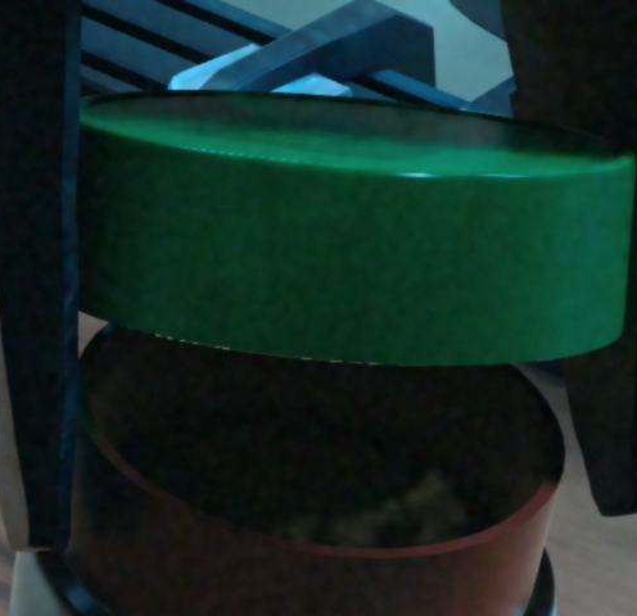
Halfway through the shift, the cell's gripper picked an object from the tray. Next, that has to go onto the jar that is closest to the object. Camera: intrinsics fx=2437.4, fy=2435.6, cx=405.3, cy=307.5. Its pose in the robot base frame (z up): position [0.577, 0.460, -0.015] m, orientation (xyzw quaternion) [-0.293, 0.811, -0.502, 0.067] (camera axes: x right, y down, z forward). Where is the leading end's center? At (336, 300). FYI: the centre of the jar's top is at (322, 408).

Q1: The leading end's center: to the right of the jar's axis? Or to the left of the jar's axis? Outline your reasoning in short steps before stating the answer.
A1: Leading end at (336, 300), jar at (322, 408)
Gap along the axis ≈ 13.4 mm
Pushed straight on, it lands at (316, 396)
Its miss has a component of 7.9 px left
Scale that way ≈ 8.4 px/mm
Offset = 7.9 / 8.4 = 0.9 mm
Answer: left

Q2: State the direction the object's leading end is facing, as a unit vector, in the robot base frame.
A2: [-0.25, 0.22, -0.94]

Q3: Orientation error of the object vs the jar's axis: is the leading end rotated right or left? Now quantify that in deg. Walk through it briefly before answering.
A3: Leading end at (336, 300)
20 mm back along its center line: (349, 131)
If it were straight, that would be at (366, 149)
The difference has a component of 19.9 px left
At about 8.77 px/mm, that's 19.9 / 8.77 = 2.3 mm
Its top leans asin(2.3 / 20) = 7° that way, so its leading end points right
Answer: right, 7 deg

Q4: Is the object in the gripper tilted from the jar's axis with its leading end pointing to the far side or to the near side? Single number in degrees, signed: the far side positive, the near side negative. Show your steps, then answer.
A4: If it were straight, the object would be seen about 61° from end-on
It's seen about 79° from end-on
Its top leans 79 - 61 = 18° to the far side, so its leading end points to the near side
Answer: -18

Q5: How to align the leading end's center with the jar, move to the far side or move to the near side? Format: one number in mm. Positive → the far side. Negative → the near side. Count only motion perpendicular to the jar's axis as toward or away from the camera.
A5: -2.3

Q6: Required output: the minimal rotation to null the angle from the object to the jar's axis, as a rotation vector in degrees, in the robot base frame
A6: [-13, -15, 0]

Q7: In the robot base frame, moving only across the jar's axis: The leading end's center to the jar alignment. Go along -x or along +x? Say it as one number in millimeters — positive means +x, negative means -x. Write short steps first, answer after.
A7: Move right ≈ 0.9 mm, along [-0.87, -0.49, 0.00]
Move to the far side ≈ -2.3 mm, along [0.49, -0.87, 0.00]
x: 0.9 × -0.87 + -2.3 × 0.49 = -1.9 mm
Answer: -1.9
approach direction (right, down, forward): [-0.18, 0.85, 0.49]
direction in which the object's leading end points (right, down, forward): [-0.09, 0.98, 0.19]
